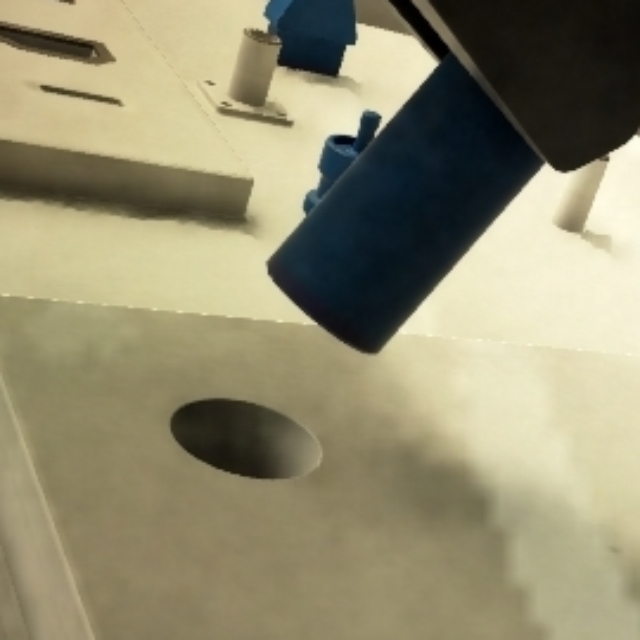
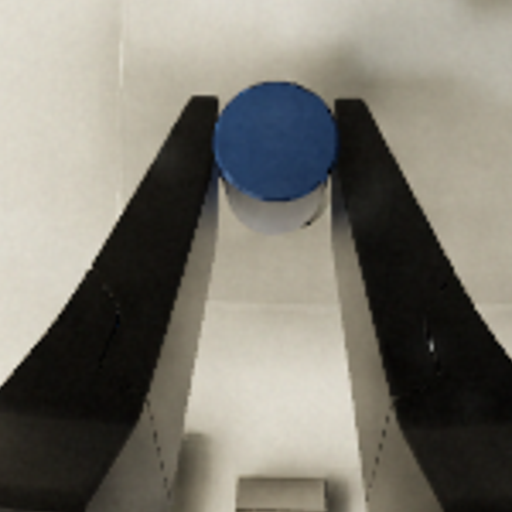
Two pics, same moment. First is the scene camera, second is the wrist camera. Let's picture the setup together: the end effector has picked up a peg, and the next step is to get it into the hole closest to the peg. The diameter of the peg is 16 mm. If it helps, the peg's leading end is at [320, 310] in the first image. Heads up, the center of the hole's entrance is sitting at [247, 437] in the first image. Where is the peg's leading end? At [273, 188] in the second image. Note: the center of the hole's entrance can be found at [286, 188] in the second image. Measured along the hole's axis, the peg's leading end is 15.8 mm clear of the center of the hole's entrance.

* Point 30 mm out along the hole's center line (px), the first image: [319, 200]
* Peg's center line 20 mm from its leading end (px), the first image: [436, 179]
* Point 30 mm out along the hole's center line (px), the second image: [287, 247]
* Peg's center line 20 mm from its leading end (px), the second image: [274, 172]
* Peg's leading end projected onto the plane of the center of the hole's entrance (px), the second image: [274, 161]
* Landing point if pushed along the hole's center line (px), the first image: [283, 427]
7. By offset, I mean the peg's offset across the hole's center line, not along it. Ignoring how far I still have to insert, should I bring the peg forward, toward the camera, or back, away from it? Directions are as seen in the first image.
I should bring it forward.
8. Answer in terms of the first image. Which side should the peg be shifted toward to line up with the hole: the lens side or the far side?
the lens side
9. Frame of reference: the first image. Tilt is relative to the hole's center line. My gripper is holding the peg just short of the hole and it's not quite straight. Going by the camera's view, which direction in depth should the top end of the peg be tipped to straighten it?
Toward the camera
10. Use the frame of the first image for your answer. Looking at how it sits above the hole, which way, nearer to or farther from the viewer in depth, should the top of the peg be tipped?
Toward the viewer
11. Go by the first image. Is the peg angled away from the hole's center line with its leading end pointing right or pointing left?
Left
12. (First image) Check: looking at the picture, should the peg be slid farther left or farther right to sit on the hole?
Farther left
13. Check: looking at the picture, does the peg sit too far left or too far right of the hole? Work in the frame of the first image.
Too far right
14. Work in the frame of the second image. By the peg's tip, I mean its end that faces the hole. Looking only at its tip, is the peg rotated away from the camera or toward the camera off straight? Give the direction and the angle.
Away from the camera, 26°
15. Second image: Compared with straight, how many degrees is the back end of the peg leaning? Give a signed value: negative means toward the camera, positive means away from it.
-26°
